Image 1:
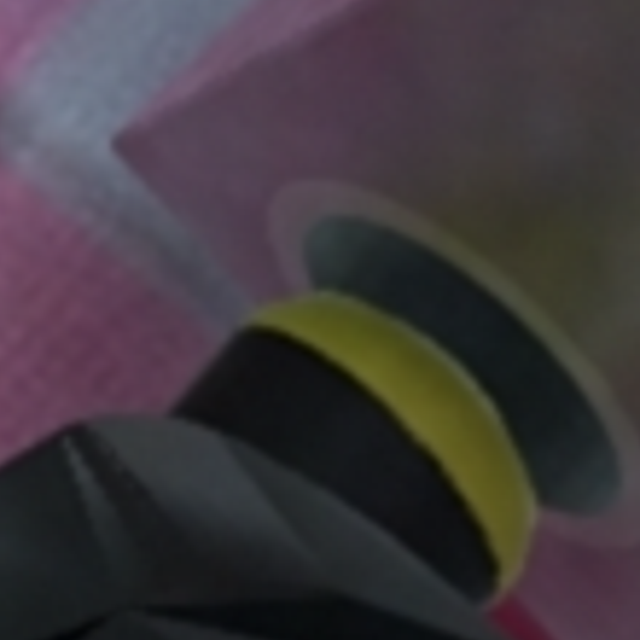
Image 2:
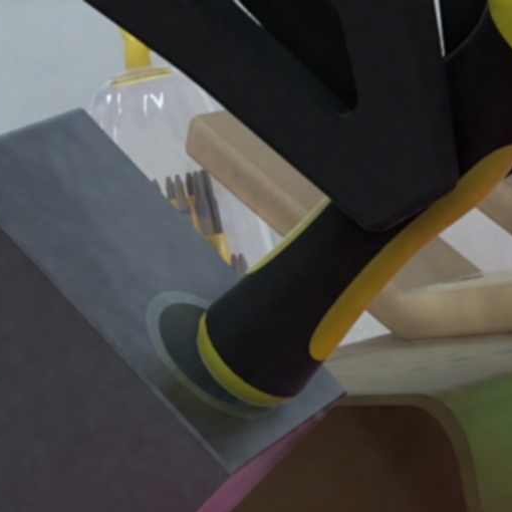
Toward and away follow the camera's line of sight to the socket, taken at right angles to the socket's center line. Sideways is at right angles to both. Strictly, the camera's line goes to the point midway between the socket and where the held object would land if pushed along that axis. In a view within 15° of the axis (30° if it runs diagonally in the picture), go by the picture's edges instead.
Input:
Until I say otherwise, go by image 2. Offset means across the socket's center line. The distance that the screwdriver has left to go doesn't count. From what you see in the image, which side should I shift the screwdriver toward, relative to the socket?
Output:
The left

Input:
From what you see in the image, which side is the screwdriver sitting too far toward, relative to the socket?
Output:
The right

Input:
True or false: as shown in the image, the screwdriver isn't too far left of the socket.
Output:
True

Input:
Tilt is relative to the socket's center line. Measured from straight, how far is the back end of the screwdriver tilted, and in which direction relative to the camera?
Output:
3°, toward the camera

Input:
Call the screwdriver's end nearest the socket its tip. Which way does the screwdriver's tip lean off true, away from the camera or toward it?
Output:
Away

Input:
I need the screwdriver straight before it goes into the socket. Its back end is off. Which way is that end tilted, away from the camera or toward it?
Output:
Toward the camera.
